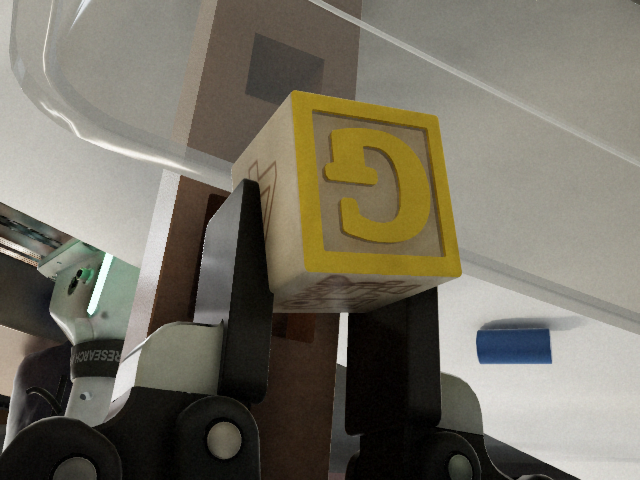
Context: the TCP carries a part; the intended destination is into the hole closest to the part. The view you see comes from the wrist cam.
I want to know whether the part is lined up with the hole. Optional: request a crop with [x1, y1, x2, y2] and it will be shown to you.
[160, 80, 450, 370]
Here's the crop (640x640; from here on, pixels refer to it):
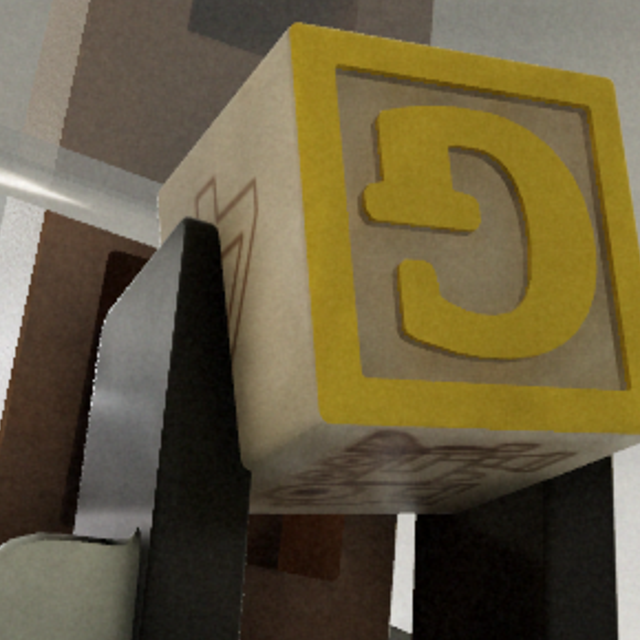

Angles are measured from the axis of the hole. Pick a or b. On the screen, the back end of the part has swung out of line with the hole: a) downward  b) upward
a

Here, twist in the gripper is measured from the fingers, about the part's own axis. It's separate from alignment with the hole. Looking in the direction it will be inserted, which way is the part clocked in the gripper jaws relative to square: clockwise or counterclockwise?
Counterclockwise

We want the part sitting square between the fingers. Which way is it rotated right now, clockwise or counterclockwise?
Right now it's rotated counterclockwise, by 10.8°.
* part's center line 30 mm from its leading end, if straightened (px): [475, 205]

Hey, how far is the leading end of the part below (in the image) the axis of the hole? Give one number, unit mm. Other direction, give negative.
1

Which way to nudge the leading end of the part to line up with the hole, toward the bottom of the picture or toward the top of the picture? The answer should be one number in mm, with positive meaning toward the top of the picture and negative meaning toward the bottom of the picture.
1
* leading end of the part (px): [311, 355]
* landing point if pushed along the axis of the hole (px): [233, 425]

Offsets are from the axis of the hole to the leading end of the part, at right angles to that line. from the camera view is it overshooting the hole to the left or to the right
to the right

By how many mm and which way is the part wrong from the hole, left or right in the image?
1 mm right
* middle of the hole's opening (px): [222, 414]
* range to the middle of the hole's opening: 14.0 cm
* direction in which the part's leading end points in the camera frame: [-0.44, 0.29, 0.85]

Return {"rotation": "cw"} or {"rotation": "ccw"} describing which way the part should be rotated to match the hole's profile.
{"rotation": "cw"}

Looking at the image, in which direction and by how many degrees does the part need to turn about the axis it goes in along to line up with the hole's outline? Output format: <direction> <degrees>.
clockwise 12.4

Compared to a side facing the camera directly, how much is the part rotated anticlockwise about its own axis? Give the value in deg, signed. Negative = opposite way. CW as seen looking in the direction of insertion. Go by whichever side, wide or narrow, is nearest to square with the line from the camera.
-34.6

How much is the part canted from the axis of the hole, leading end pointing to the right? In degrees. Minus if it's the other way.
-1.2
